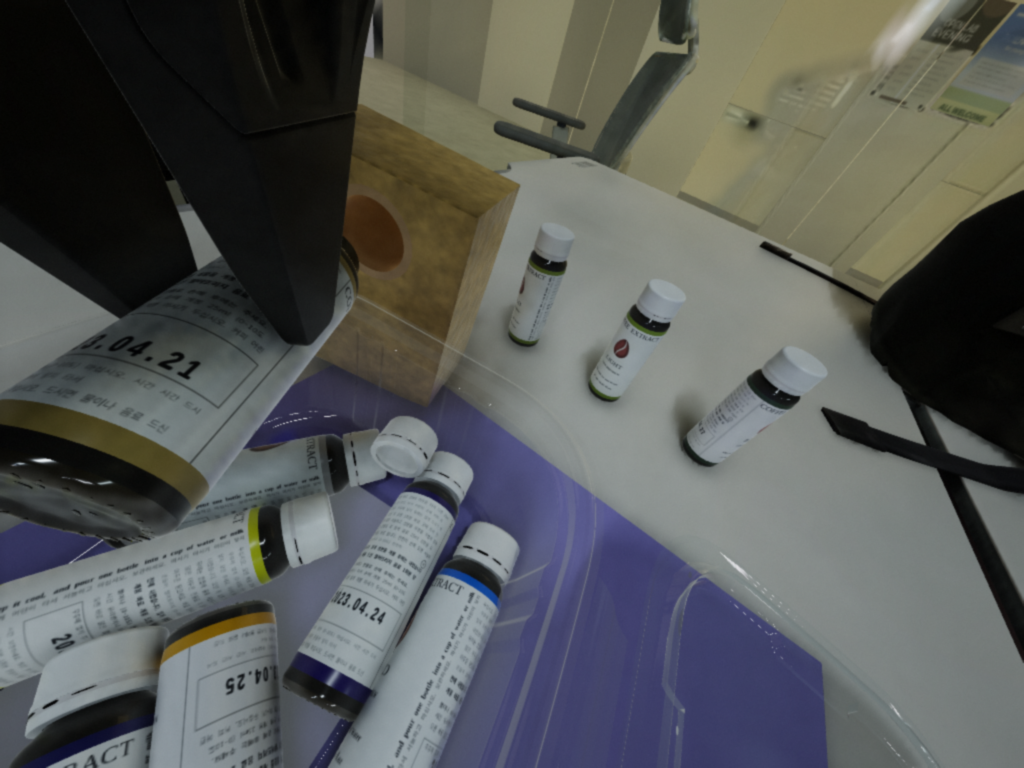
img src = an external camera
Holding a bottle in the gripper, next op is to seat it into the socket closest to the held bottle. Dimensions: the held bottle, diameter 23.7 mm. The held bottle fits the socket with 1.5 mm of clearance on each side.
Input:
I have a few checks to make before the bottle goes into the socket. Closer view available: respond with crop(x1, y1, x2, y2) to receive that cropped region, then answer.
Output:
crop(0, 0, 630, 630)
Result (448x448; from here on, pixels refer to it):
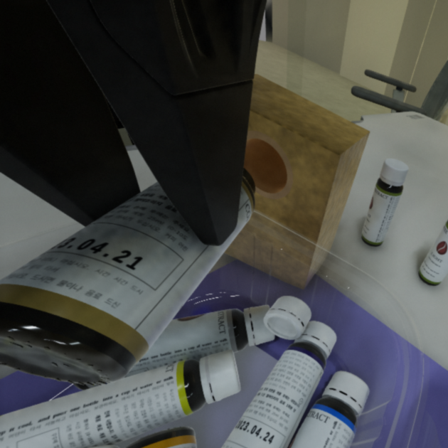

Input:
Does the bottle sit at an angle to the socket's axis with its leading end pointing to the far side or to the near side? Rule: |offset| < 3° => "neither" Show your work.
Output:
If it were straight, the bottle would be seen about 48° from end-on
It's seen about 39° from end-on
Its back end leans 48 - 39 = 9° to the near side, so its leading end points to the far side
Final answer: Far side

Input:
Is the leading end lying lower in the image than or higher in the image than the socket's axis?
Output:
Higher

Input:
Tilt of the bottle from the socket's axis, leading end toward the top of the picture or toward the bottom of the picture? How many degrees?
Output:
Up, 8°

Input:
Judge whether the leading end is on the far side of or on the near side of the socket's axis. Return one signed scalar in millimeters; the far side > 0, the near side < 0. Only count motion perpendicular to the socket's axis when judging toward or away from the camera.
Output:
-15.4

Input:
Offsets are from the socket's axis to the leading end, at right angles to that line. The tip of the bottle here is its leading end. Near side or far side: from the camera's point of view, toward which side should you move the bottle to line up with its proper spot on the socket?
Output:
Far side

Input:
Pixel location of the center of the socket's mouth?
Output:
x=263, y=167

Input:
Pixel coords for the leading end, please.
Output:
x=233, y=181

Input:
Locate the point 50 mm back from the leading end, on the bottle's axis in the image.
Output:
x=129, y=277

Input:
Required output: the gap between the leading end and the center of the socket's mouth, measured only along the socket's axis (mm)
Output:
35.5 mm

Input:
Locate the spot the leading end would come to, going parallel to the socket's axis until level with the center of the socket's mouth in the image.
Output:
x=283, y=154

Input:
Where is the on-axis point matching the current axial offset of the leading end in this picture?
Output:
x=211, y=195
